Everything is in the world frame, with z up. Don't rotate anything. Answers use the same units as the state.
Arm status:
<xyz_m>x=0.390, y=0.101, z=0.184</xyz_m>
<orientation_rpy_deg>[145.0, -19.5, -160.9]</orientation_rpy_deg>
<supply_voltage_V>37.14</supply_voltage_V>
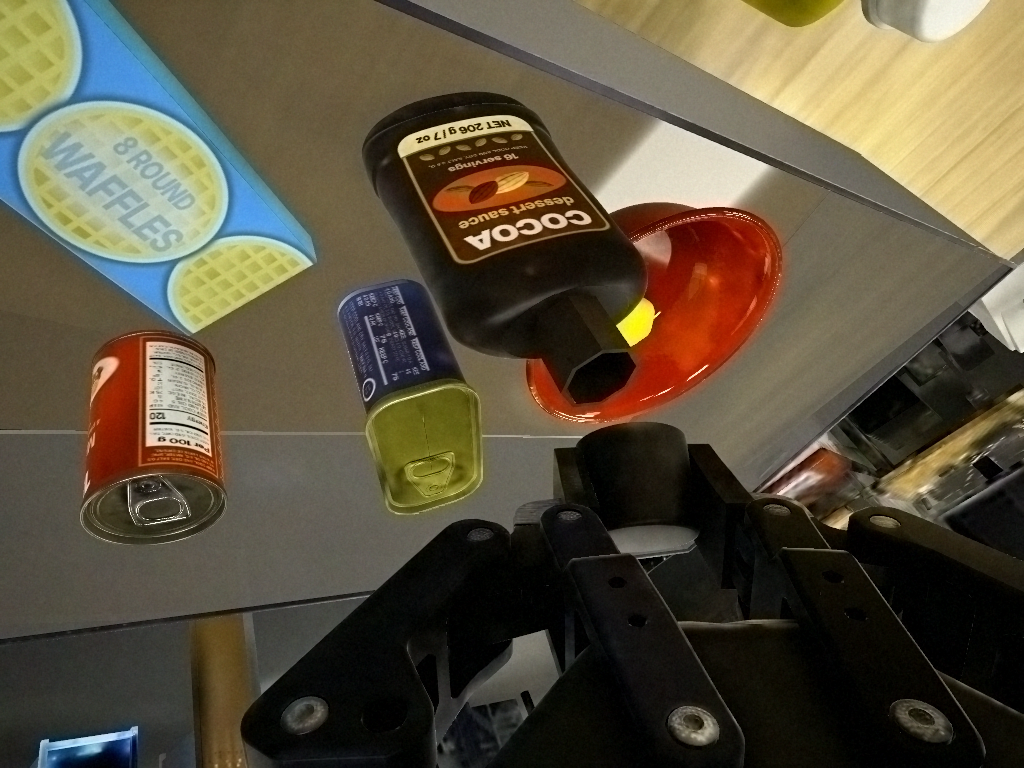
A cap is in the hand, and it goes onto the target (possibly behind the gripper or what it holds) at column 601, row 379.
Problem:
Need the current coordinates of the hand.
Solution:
x=0.390, y=0.101, z=0.184
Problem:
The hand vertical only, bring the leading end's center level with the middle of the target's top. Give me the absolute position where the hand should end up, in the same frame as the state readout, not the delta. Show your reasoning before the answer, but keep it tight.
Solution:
Now at x=0.390, y=0.101, z=0.184
Move by x=0.000, y=0.000, z=-0.020
x: 0.390 + 0.000 = 0.390
y: 0.101 + 0.000 = 0.101
z: 0.184 - 0.020 = 0.164
So: x=0.390, y=0.101, z=0.164
